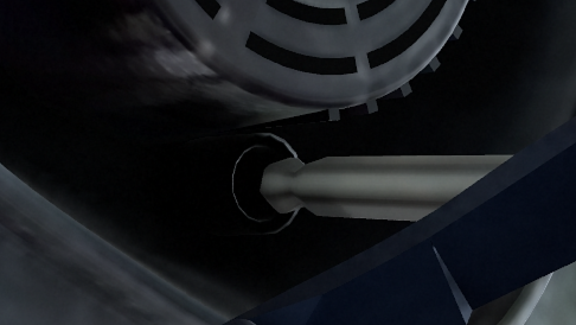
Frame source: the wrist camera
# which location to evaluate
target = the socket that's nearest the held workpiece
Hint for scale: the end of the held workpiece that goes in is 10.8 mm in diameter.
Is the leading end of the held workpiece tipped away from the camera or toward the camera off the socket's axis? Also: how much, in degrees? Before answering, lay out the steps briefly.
If it were straight, the held workpiece would be seen about 39° from end-on
It's seen about 34° from end-on
Its rear end leans 39 - 34 = 5° toward the camera, so its leading end points away from the camera
Answer: away, 5 degrees

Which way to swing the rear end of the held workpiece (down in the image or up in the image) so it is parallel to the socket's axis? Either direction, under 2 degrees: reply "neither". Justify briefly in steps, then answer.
Leading end at (273, 184)
30 mm back along its center line: (370, 187)
If it were straight, that would be at (380, 179)
The difference has a component of 7.8 px down in the image
At about 5.75 px/mm, that's 7.8 / 5.75 = 1.4 mm
Its rear end leans asin(1.4 / 30) = 3° that way, so its leading end points up in the image
Answer: up

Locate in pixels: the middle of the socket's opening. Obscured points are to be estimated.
(265, 183)

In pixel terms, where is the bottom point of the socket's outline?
(267, 222)

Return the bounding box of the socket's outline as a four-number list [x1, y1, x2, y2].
[234, 144, 295, 222]

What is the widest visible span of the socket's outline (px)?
78 px

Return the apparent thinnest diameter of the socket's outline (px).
60 px

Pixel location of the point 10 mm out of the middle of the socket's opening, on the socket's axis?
(298, 181)

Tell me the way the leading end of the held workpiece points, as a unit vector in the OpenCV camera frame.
[-0.57, 0.08, 0.81]

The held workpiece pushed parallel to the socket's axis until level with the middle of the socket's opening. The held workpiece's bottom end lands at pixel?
(264, 185)

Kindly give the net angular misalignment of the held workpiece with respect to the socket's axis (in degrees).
5 degrees
